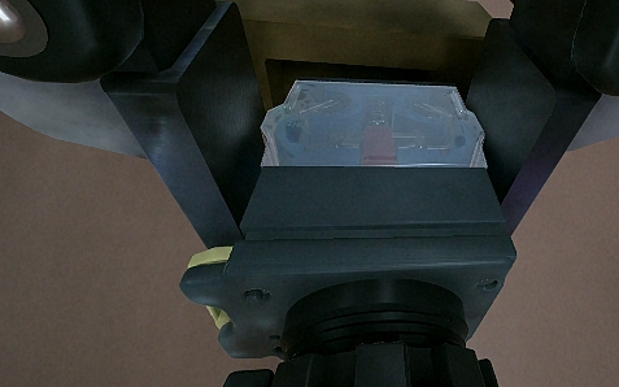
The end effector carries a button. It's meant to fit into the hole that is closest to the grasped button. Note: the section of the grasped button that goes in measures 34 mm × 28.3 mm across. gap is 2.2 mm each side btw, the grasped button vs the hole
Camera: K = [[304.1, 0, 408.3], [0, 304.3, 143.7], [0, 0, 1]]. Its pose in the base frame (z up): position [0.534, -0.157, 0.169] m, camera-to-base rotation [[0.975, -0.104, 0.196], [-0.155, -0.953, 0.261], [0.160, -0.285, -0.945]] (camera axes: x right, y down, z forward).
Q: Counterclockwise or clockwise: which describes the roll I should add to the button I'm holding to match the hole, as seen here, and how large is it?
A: Clockwise, 2°.
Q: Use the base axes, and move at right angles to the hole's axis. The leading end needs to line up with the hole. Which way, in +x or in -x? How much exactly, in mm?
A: 5.5 mm -x
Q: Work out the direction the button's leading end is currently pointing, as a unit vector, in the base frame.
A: [0.13, 0.82, -0.55]
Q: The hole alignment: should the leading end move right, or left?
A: left
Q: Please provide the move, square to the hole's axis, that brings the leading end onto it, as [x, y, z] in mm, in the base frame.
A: [-5.5, -0.9, -2.6]
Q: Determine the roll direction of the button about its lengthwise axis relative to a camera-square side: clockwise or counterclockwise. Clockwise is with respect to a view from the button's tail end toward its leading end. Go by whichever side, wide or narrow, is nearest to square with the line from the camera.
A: clockwise
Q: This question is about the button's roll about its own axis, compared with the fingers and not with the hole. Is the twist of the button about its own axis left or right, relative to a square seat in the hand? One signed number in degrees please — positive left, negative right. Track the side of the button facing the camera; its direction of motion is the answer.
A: 1
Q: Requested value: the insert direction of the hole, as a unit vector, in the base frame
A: [0.13, 0.82, -0.55]
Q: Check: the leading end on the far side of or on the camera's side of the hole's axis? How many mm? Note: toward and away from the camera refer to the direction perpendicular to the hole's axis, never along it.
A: 3.0 mm to the camera's side
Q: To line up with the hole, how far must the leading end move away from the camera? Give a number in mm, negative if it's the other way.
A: 3.0
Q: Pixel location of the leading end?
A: (376, 130)
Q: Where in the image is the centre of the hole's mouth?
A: (354, 124)
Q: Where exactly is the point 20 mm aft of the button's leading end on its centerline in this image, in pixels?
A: (376, 196)
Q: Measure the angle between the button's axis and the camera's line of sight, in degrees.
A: 38
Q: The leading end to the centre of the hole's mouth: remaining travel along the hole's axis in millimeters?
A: 6.5 mm
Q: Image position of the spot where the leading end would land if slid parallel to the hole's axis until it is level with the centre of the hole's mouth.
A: (376, 115)
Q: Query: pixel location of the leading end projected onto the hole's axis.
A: (353, 140)
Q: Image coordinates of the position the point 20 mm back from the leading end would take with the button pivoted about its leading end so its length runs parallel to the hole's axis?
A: (377, 196)
